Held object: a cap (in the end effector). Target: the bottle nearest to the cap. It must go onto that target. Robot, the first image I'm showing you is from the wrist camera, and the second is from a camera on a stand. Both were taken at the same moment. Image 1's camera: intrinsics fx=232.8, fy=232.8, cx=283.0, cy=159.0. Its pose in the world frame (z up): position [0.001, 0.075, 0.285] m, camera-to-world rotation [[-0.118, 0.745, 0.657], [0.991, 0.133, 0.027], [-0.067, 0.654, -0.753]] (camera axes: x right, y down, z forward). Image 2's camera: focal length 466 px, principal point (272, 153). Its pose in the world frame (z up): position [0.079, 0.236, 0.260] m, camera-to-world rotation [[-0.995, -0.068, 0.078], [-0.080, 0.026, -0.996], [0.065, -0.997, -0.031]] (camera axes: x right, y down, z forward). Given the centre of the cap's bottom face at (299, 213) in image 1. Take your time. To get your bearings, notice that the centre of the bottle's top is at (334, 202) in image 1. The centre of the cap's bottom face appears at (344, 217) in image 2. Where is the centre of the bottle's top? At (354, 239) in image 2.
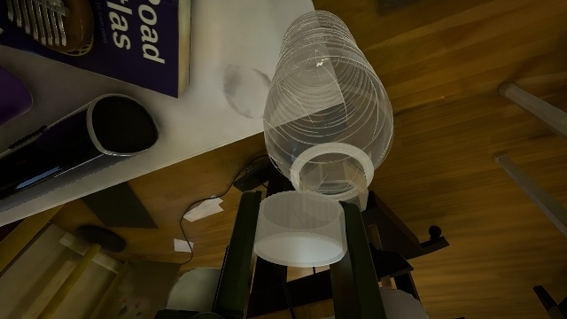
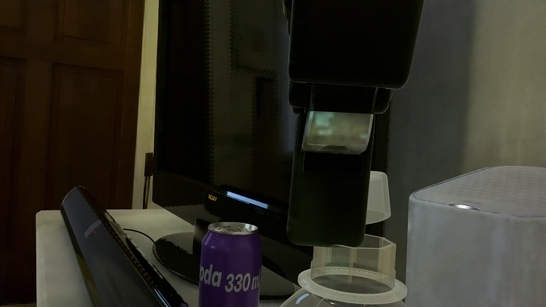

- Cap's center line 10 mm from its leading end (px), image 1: (299, 242)
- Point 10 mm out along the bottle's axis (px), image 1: (337, 227)
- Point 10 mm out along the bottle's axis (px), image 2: (357, 206)
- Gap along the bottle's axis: 5 mm
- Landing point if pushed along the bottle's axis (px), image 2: (343, 231)
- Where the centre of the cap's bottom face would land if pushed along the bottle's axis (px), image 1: (300, 202)
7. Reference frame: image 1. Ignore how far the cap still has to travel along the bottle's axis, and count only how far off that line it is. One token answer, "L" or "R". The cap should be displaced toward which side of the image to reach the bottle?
R
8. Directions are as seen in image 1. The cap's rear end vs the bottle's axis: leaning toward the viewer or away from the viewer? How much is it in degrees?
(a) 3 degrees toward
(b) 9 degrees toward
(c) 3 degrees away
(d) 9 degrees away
d
